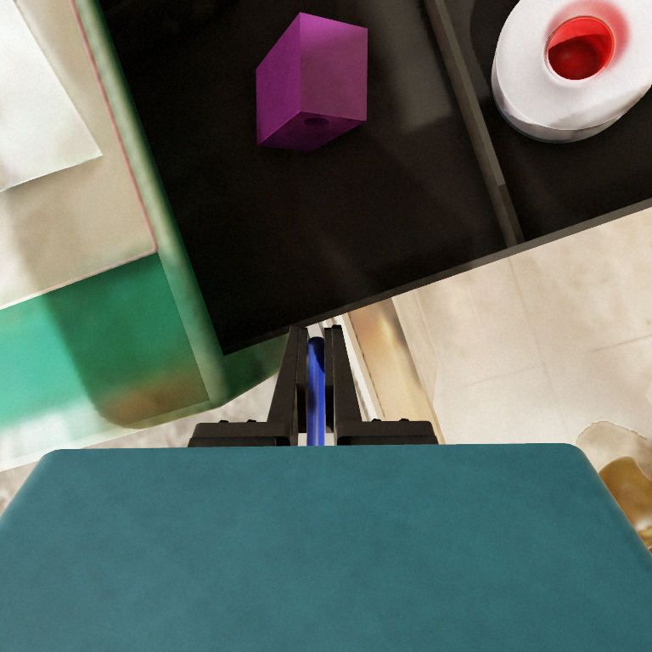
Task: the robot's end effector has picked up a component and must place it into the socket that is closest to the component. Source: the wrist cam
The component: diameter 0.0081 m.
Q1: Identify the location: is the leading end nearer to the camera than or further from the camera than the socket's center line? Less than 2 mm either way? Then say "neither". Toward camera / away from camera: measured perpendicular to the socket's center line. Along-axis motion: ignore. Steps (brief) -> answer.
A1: Leading end at (317, 337), socket at (316, 122)
Gap along the axis ≈ 88.4 mm
Pushed straight in, it lands at (317, 124)
Its miss has a component of 2.3 px further from the camera
Scale that way ≈ 0.74 px/mm
Offset = 2.3 / 0.74 = 3.1 mm
Answer: further

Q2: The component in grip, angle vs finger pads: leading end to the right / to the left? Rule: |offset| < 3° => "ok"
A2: ok

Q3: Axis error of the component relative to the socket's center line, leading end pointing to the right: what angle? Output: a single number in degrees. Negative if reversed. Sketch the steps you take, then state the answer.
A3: Leading end at (317, 337)
30 mm back along its center line: (316, 404)
If it were straight, that would be at (316, 405)
The difference has a component of 0.8 px to the left
At about 2.27 px/mm, that's 0.8 / 2.27 = 0.4 mm
Its rear end leans asin(0.4 / 30) = 1° that way, so its leading end points to the right
Answer: 1

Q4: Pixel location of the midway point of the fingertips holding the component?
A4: (316, 349)

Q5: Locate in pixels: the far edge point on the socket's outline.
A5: (316, 125)

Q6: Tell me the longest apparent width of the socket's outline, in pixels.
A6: 26

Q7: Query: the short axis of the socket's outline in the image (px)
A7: 8

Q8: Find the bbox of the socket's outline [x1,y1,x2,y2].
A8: [303, 117, 329, 125]

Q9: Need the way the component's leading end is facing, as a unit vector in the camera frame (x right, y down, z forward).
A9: [0.02, -0.99, -0.16]

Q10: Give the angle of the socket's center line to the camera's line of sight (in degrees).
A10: 74

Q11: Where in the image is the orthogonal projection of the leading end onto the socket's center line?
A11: (316, 338)
